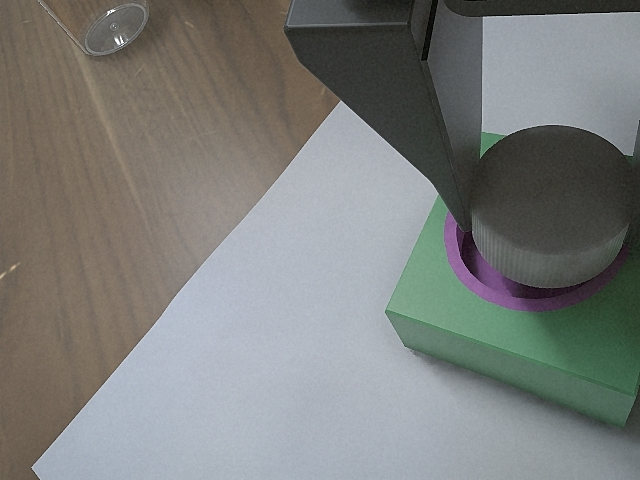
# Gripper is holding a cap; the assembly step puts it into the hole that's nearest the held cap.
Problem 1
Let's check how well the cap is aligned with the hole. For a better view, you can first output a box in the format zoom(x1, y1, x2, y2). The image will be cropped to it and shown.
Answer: zoom(320, 60, 640, 380)
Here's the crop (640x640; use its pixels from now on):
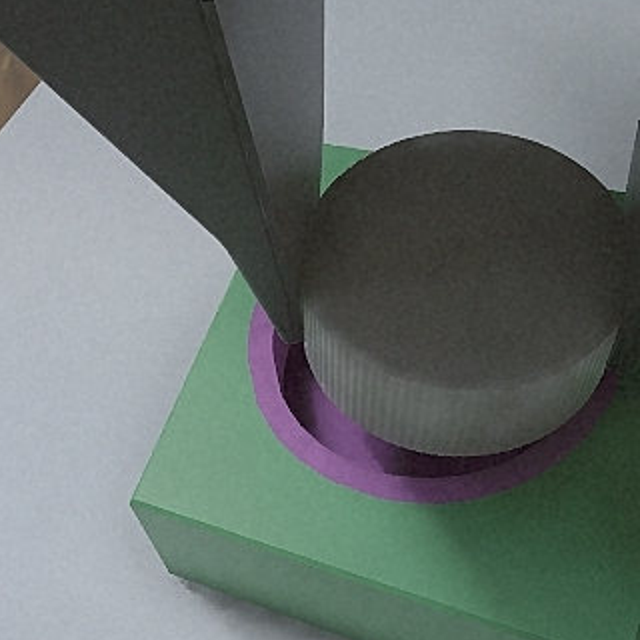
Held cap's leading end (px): [456, 333]
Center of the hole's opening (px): [427, 337]
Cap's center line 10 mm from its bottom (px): [462, 292]
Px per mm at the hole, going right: 8.1
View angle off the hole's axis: 31°
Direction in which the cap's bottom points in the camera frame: [0.25, 0.49, 0.84]
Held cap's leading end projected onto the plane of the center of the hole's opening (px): [456, 340]
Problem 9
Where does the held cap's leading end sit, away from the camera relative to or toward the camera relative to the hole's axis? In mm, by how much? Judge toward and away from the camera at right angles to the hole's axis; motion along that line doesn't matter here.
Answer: 0.6 mm toward
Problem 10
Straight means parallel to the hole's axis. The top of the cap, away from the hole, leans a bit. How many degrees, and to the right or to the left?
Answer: 5° to the right
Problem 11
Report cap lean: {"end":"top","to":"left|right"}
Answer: {"end":"top","to":"right"}
